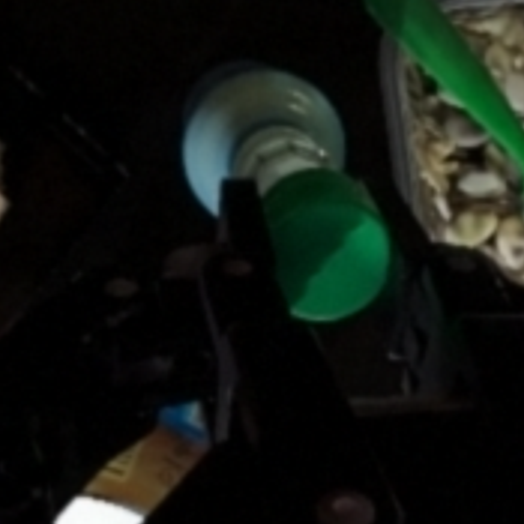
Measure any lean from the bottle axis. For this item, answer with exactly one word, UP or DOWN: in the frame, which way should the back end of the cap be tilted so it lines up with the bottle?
UP
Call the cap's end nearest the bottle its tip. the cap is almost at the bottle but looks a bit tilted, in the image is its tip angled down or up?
its tip is angled up.
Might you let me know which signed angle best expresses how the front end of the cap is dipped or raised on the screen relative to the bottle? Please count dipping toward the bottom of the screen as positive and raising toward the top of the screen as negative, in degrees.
-9°
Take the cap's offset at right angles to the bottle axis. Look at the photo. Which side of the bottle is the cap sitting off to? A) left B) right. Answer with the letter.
B
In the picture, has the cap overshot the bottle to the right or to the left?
It has overshot to the right.
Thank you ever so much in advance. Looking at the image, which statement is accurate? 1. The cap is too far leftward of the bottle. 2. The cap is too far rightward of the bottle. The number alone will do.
2
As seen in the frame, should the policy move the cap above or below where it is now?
Above
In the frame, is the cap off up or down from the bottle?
down
